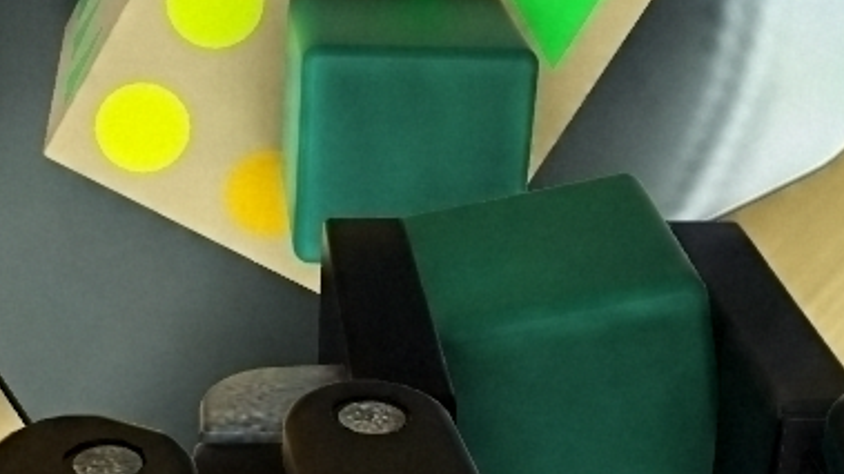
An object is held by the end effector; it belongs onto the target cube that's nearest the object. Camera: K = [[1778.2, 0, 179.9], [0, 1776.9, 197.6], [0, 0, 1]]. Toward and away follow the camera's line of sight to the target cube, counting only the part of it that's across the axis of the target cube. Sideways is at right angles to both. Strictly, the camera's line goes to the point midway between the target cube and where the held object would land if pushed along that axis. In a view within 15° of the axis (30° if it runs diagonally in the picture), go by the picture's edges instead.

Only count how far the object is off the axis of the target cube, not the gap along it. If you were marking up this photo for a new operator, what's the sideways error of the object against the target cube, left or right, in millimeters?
Right, 4.6 mm
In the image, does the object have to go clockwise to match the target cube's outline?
Yes.
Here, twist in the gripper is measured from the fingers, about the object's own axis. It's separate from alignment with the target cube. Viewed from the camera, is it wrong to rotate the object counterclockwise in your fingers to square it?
Yes
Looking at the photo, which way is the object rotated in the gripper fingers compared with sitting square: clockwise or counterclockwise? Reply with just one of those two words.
counterclockwise
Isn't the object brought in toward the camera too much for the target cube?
No
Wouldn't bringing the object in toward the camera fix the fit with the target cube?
Yes
